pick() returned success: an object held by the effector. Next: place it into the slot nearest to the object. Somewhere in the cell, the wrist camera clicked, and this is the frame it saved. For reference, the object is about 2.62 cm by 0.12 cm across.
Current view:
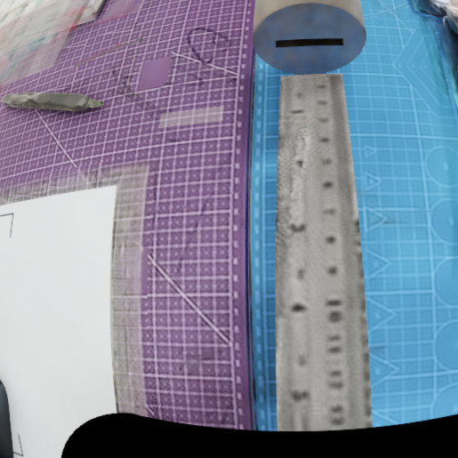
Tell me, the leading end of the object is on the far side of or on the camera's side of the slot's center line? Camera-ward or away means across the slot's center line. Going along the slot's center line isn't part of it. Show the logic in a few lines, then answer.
Leading end at [311, 75], slot at [309, 42]
Gap along the axis ≈ 16.2 mm
Pushed straight in, it lands at [310, 48]
Its miss has a component of 5.9 px away from the camera
Scale that way ≈ 1.43 px/mm
Offset = 5.9 / 1.43 = 4.1 mm
Final answer: Far side
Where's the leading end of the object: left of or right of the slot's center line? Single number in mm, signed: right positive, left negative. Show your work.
Leading end at [311, 75], slot at [309, 42]
Gap along the axis ≈ 16.2 mm
Pushed straight in, it lands at [310, 48]
Its miss has a component of 0.6 px right
Scale that way ≈ 2.27 px/mm
Offset = 0.6 / 2.27 = 0.3 mm
Final answer: 0.3
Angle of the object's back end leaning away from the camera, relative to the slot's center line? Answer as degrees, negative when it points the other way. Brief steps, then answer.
If it were straight, the object would be seen about 52° from end-on
It's seen about 39° from end-on
Its back end leans 52 - 39 = 13° towards the camera, so its leading end points away from the camera
Final answer: -13
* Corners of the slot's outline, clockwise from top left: [274, 40], [343, 38], [343, 45], [275, 47]
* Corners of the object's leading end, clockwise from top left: [280, 76], [342, 73], [342, 75], [280, 78]
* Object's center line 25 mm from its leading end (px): [313, 115]
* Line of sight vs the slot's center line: 47 deg
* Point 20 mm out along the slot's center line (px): [310, 76]
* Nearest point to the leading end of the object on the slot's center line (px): [310, 69]
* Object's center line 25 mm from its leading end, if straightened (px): [313, 124]
